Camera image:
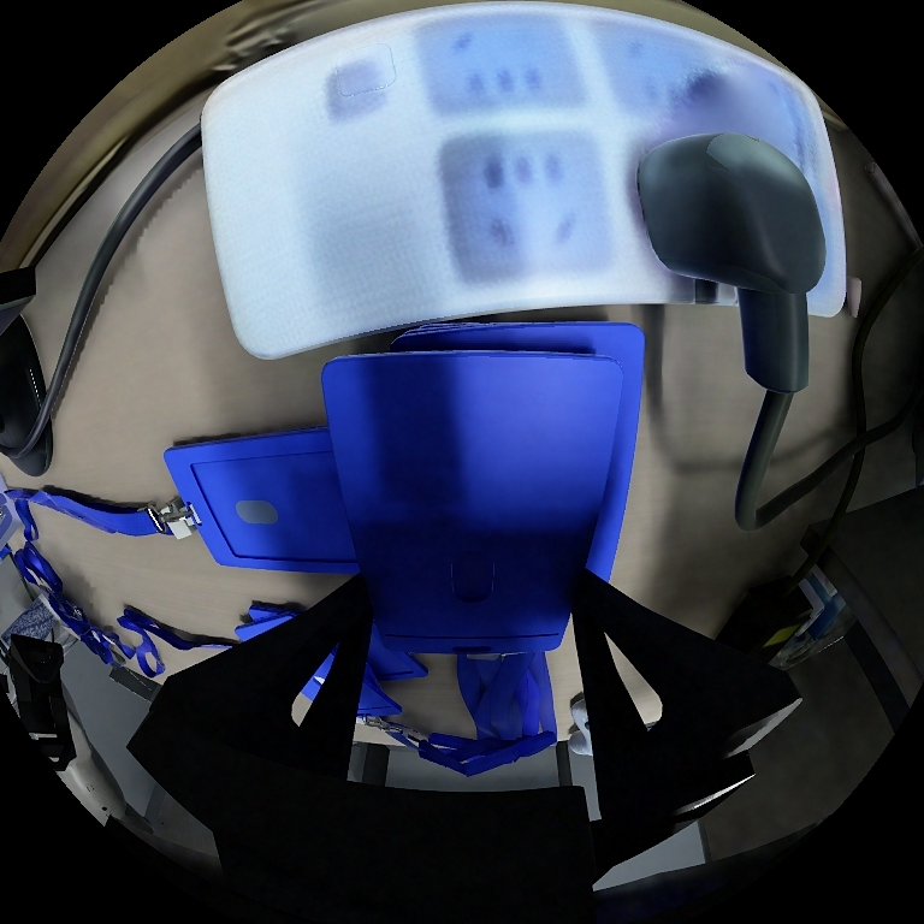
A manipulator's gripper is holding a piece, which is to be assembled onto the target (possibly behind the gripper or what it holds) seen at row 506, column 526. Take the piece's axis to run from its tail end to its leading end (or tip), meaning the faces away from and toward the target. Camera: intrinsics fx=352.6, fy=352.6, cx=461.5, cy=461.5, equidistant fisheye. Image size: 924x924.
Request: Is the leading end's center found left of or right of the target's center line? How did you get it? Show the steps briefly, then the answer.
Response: Leading end at (472, 544), target at (526, 506)
Gap along the axis ≈ 12.7 mm
Pushed straight on, it lands at (472, 517)
Its miss has a component of 54.5 px left
Scale that way ≈ 3.16 px/mm
Offset = 54.5 / 3.16 = 17.2 mm
Final answer: left
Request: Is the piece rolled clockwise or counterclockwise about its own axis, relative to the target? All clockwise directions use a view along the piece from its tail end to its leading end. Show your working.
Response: Across its leading end, its midline runs from (357, 542) to (586, 541)
Matched to the target, that would run from (360, 549) to (588, 533)
So it's rolled about 5° clockwise
Final answer: clockwise
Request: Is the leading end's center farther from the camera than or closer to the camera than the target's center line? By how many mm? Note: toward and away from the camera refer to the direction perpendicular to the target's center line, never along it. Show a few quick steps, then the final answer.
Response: Leading end at (472, 544), target at (526, 506)
Gap along the axis ≈ 12.7 mm
Pushed straight on, it lands at (472, 517)
Its miss has a component of 5.9 px farther from the camera
Scale that way ≈ 2.51 px/mm
Offset = 5.9 / 2.51 = 2.4 mm
Final answer: farther, 2.4 mm
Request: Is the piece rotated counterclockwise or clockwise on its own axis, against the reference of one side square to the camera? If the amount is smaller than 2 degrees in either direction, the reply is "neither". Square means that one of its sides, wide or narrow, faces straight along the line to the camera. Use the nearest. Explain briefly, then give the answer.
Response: Across its leading end, its midline runs from (357, 542) to (586, 541)
Square to the camera, that would run from (358, 543) to (587, 539)
So it's rolled about 1° clockwise
Final answer: neither
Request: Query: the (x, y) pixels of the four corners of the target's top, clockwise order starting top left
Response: (383, 337), (647, 322), (604, 602), (440, 616)
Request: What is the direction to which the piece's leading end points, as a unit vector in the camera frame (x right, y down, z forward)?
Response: [0.01, -0.47, 0.88]
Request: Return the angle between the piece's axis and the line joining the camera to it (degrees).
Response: 41 degrees
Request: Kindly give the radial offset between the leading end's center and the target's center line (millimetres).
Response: 17.4 mm
